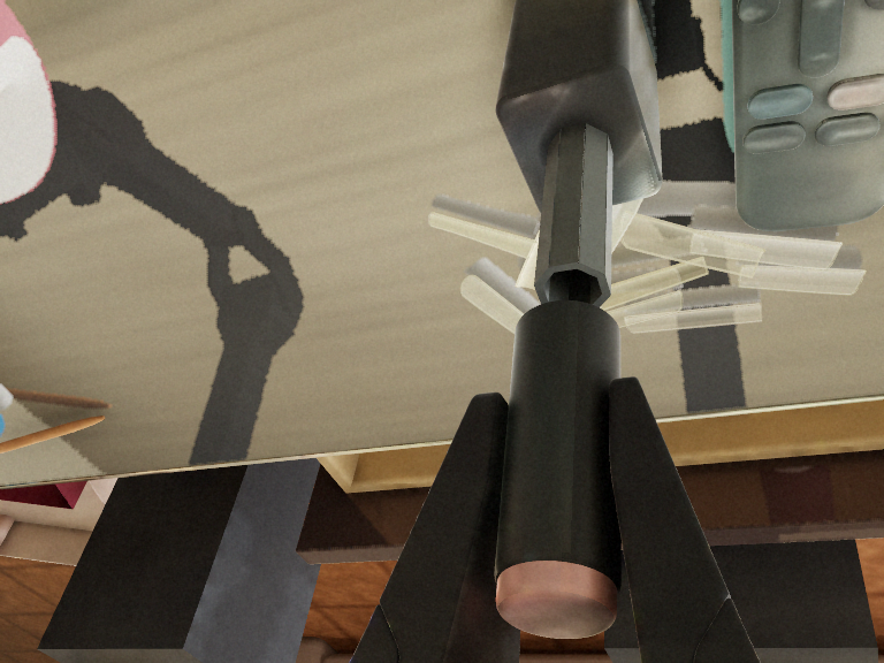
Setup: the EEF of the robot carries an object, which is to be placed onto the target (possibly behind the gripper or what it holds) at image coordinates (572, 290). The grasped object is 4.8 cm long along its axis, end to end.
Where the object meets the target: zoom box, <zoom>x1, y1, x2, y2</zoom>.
<zoom>390, 220, 800, 630</zoom>
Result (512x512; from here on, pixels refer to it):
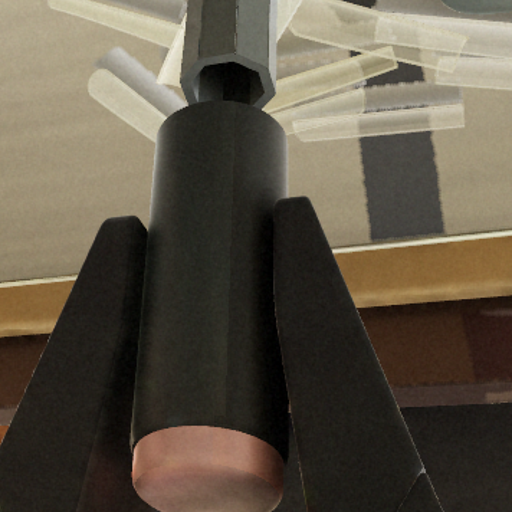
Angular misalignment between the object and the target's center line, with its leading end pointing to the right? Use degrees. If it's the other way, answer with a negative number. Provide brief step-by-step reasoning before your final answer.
Leading end at [221, 145]
30 mm back along its center line: [212, 347]
If it were straight, that would be at [209, 345]
The difference has a component of 3.5 px to the right
At about 9.06 px/mm, that's 3.5 / 9.06 = 0.4 mm
Its rear end leans asin(0.4 / 30) = 1° that way, so its leading end points to the left
So: -1
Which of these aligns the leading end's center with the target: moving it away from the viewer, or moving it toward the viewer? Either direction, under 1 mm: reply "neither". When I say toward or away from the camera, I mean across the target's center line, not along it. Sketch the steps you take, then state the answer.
Leading end at [221, 145], target at [227, 88]
Gap along the axis ≈ 8.4 mm
Pushed straight on, it lands at [223, 99]
Its miss has a component of 11.6 px away from the viewer
Scale that way ≈ 5.19 px/mm
Offset = 11.6 / 5.19 = 2.2 mm
So: Toward
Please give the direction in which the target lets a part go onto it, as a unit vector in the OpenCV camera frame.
[0.15, -0.74, 0.66]
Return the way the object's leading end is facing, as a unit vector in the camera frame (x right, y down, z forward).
[0.13, -0.75, 0.65]
